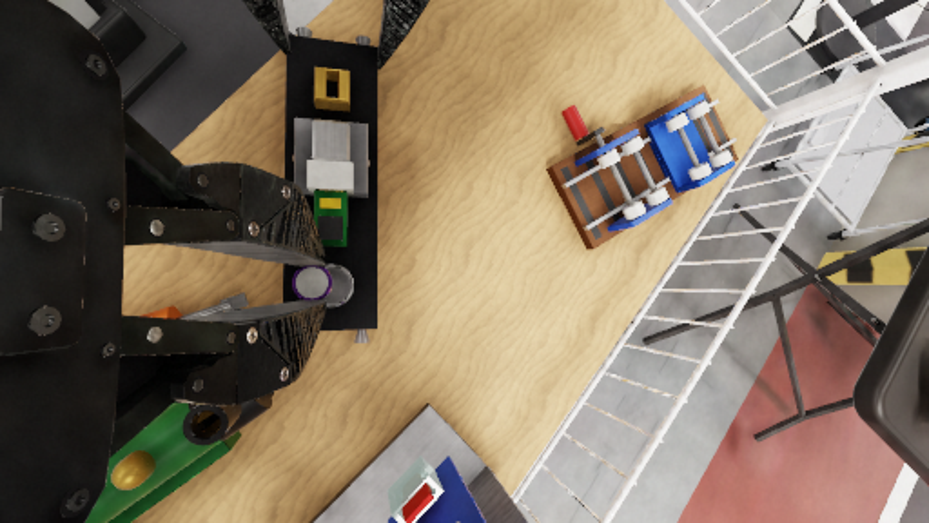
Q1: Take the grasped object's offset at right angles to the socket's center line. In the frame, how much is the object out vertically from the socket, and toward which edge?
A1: 1.4 mm, toward the top edge
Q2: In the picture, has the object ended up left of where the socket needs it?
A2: Yes
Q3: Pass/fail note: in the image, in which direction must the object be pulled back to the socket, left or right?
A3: Right
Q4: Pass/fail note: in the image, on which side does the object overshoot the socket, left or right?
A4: Left
